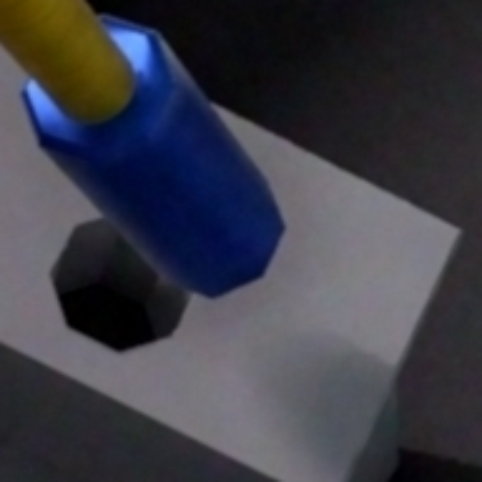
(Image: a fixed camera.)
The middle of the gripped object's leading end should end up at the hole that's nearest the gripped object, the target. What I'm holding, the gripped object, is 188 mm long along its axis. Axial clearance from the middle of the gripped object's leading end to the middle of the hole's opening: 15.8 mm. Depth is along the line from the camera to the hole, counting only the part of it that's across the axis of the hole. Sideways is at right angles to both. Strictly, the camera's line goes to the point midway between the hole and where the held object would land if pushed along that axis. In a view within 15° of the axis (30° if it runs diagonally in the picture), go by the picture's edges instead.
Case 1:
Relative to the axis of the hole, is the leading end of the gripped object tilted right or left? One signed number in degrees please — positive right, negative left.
+24.0

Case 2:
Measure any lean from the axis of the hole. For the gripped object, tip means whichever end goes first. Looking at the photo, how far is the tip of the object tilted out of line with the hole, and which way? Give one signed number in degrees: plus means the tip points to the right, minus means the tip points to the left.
24.0°

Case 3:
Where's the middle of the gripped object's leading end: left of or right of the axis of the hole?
Right

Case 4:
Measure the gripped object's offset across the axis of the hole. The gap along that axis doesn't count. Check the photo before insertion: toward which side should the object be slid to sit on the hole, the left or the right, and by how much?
The left, 7.0 mm

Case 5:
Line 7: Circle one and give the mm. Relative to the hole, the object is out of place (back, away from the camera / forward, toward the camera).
Back, away from the camera, 4.0 mm

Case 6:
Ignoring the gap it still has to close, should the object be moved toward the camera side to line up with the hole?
Yes
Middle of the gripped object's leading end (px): (220, 235)
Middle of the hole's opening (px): (124, 280)
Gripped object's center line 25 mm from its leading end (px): (149, 150)
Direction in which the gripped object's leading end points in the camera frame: [0.18, 0.39, 0.90]
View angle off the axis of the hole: 17.9°
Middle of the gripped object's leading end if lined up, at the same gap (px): (143, 238)
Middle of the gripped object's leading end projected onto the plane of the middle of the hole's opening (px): (197, 277)
